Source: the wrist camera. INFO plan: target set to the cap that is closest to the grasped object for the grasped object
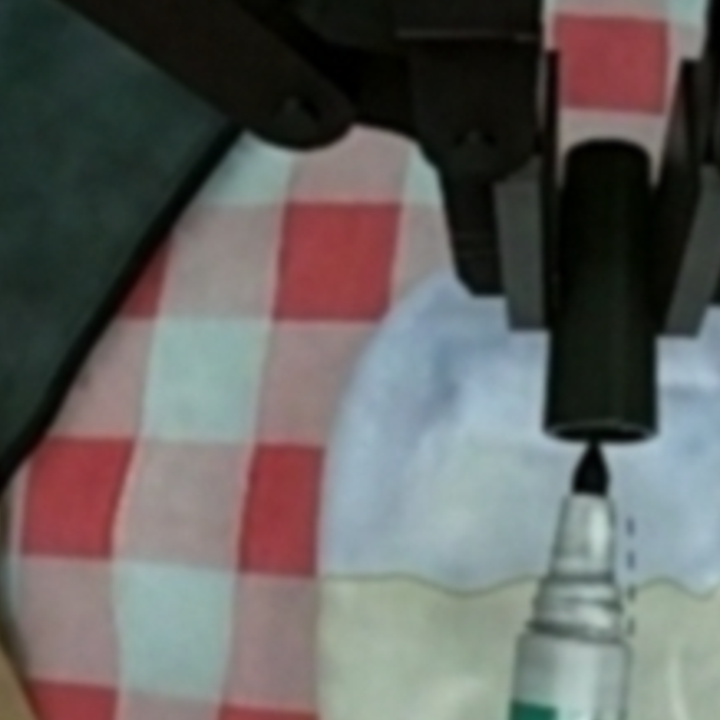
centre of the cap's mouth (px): (600, 435)
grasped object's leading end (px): (594, 444)
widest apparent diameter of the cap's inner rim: 91 px
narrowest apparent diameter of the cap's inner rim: 17 px
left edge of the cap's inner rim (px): (554, 434)
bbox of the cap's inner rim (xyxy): [554, 426, 645, 443]
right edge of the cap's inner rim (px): (646, 436)
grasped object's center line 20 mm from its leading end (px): (579, 589)
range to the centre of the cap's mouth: 12.9 cm
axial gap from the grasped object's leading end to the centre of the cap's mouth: 1.7 mm
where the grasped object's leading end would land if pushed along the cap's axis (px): (594, 432)
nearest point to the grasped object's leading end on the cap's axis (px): (600, 447)
